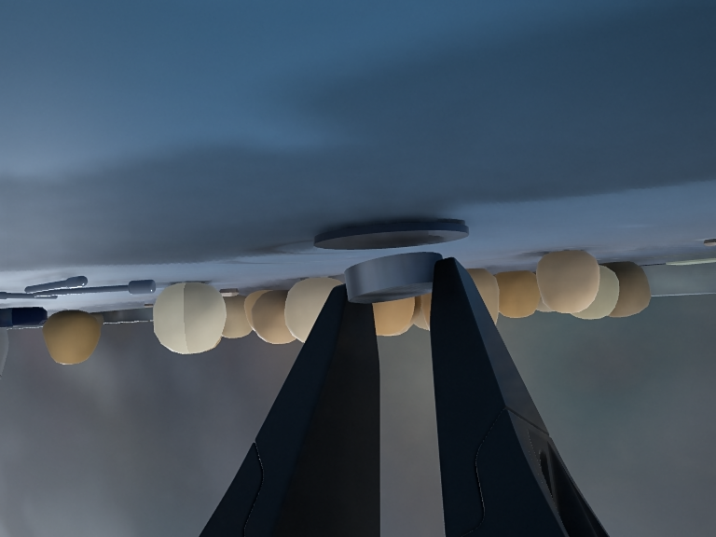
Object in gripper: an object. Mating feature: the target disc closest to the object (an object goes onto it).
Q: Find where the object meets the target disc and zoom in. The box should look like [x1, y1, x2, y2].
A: [220, 90, 510, 380]
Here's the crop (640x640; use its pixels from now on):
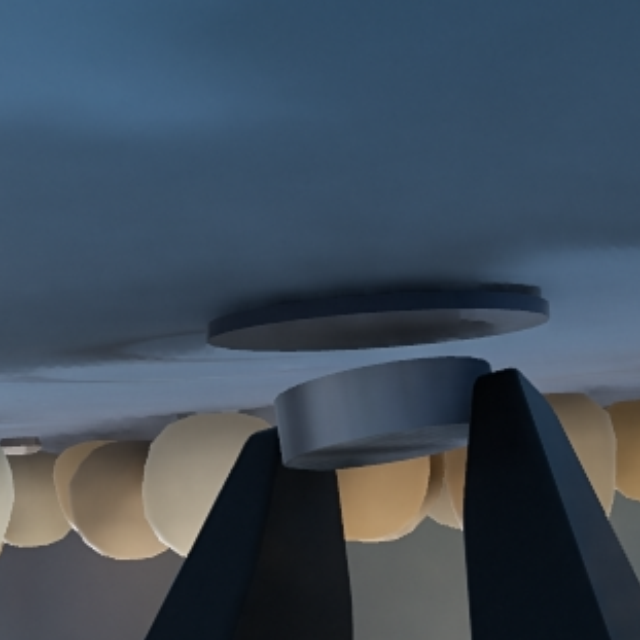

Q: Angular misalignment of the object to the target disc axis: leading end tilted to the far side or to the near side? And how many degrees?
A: 7° to the far side

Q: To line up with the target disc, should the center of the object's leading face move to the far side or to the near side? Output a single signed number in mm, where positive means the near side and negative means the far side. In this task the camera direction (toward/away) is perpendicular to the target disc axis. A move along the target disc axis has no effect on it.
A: 4.7

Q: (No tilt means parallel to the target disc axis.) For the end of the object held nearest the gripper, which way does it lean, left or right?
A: right

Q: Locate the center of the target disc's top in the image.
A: (377, 333)

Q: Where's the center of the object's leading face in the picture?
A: (381, 385)

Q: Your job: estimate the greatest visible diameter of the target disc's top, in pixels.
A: 341

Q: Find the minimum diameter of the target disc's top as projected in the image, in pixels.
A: 37

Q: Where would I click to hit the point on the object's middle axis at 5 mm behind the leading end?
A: (391, 438)

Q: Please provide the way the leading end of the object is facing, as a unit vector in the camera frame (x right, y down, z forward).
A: [-0.16, -0.97, 0.19]

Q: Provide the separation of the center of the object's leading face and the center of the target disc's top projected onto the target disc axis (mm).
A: 4.3

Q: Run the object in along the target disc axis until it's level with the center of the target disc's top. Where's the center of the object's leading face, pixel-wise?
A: (378, 338)

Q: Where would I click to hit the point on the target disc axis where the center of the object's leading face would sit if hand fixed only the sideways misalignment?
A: (380, 381)
